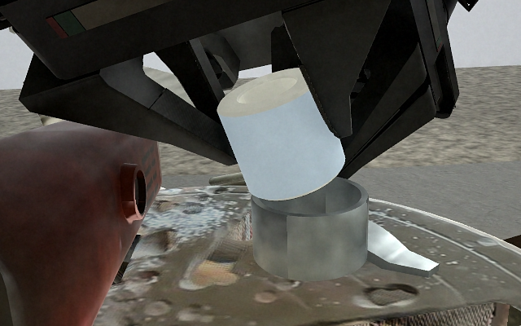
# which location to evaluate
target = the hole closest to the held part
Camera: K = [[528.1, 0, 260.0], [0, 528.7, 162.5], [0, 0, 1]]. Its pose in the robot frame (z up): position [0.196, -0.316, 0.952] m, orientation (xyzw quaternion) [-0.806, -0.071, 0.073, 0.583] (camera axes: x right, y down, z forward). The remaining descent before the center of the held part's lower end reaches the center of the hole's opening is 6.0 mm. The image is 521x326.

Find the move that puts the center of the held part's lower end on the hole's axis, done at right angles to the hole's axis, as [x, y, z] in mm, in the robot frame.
[4.3, -1.7, 0.0]
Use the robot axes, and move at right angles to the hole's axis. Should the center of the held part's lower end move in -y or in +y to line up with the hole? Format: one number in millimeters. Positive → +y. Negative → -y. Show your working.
Move right ≈ 4.1 mm, along [0.99, 0.13, 0.00]
Move away from the camera ≈ -2.3 mm, along [-0.13, 0.99, 0.00]
y: 4.1 × 0.13 + -2.3 × 0.99 = -1.7 mm
Answer: -1.7
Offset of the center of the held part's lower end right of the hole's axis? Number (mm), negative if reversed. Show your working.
Lower end at x=296, y=174, hole at x=309, y=193
Gap along the axis ≈ 6.0 mm
Pushed straight in, it lands at x=297, y=191
Its miss has a component of 12.0 px left
Scale that way ≈ 2.93 px/mm
Offset = 12.0 / 2.93 = 4.1 mm
Answer: -4.1
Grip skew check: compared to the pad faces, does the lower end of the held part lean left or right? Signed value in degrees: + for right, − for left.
0
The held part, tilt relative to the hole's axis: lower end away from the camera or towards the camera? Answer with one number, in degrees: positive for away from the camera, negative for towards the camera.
+8
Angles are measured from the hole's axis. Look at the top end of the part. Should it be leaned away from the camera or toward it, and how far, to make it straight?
Away from the camera, 8 degrees
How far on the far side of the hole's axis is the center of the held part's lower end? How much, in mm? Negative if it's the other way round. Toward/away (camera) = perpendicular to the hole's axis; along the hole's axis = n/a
+2.3
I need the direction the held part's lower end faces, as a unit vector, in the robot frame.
[0.26, 0.17, -0.95]
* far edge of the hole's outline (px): x=308, y=176
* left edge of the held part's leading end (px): x=249, y=187
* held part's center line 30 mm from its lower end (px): x=268, y=94
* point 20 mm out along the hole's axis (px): x=308, y=136
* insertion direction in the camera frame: [0.04, 0.95, 0.31]
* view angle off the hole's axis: 69°
